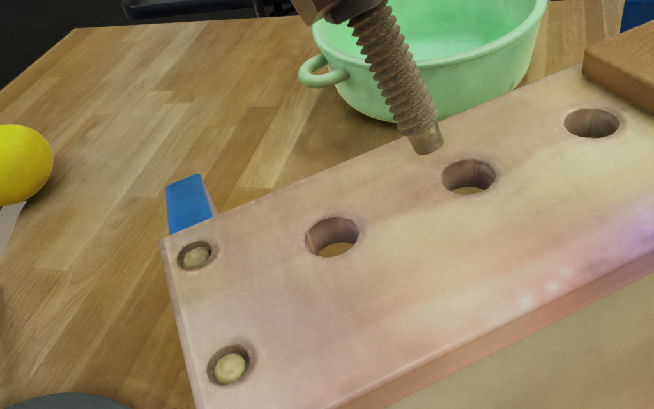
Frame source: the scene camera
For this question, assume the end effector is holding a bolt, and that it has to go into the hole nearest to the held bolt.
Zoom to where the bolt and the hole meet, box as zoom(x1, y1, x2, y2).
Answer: zoom(330, 0, 610, 280)
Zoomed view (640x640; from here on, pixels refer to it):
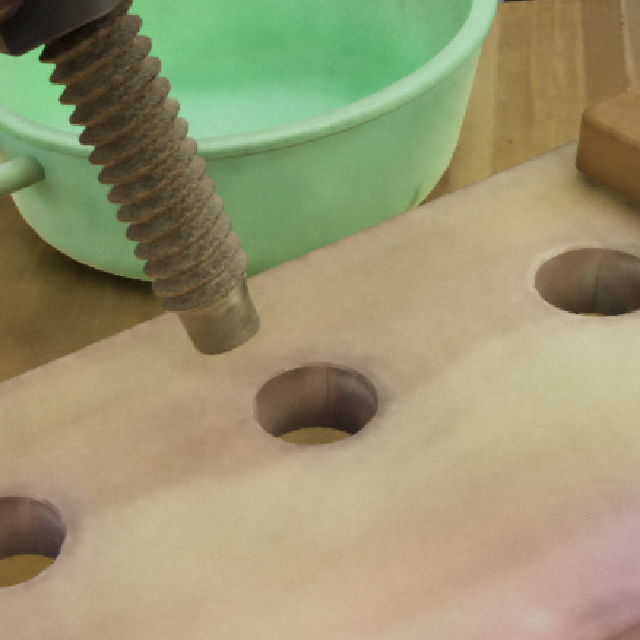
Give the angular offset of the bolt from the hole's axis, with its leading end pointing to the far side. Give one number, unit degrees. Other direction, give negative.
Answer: -11
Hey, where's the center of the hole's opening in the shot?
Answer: (313, 402)
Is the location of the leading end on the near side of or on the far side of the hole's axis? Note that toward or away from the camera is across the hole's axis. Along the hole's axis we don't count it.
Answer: Far side
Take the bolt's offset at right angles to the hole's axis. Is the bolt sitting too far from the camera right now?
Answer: Yes
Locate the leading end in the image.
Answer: (229, 336)
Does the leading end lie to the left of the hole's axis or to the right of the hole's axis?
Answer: Left
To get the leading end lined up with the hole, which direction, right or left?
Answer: Right
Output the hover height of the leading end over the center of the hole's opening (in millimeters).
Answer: 7.8 mm
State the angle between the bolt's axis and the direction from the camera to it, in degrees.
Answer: 64°
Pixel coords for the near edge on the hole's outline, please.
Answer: (317, 443)
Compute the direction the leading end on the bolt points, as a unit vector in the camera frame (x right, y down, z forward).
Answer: [0.47, 0.77, 0.43]
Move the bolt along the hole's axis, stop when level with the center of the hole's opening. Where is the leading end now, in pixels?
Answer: (234, 386)
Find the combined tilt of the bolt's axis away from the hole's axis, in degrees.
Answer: 21°
